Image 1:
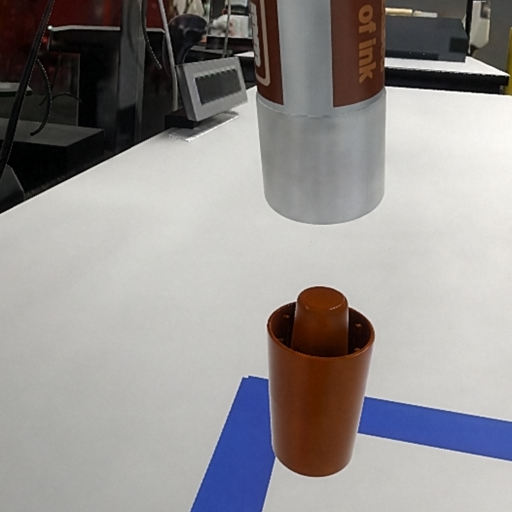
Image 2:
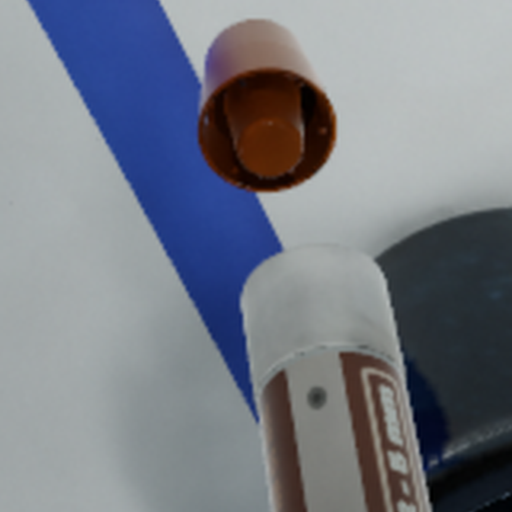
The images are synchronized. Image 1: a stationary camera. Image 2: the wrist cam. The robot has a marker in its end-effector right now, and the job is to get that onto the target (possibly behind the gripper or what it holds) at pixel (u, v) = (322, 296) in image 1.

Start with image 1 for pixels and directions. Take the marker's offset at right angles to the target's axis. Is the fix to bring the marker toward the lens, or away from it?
Away from the lens, 9.5 mm.

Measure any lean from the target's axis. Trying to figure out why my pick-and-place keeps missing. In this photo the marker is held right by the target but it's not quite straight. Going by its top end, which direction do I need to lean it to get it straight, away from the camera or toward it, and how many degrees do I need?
Away from the camera, 15°

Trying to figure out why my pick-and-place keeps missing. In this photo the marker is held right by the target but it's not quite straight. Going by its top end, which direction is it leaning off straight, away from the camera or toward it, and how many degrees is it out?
Toward the camera, 15°

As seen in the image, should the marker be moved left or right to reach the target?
Right

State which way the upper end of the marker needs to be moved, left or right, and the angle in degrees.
Right, 5 degrees
